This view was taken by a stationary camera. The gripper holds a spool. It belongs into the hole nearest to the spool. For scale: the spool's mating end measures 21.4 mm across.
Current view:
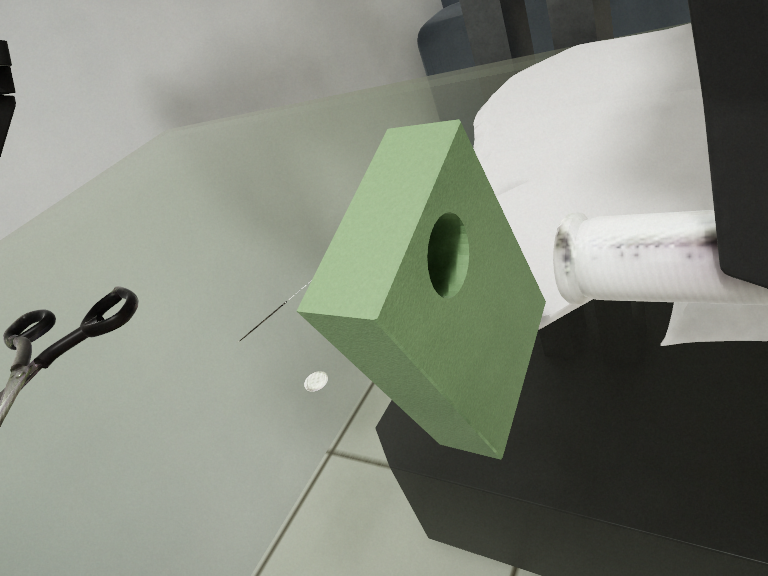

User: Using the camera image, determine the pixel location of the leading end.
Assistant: [568, 258]
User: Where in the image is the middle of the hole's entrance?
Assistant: [449, 255]
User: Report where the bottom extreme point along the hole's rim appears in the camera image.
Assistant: [448, 298]
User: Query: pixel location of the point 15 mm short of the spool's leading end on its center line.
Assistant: [635, 257]
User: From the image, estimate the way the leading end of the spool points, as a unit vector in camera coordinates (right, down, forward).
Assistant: [-0.79, -0.01, 0.61]
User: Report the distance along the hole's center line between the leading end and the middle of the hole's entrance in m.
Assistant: 0.0324 m
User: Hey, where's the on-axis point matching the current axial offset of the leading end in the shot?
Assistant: [569, 258]
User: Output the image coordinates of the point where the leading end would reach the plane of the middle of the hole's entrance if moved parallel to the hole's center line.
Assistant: [448, 255]
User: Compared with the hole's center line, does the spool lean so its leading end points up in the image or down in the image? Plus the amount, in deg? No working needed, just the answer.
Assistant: 3° down
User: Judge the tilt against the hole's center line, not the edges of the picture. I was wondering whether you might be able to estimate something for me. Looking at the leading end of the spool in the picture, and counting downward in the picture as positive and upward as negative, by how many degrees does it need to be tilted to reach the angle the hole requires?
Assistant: -3°
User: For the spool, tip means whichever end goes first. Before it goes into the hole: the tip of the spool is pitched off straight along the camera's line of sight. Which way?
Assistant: Away from the lens
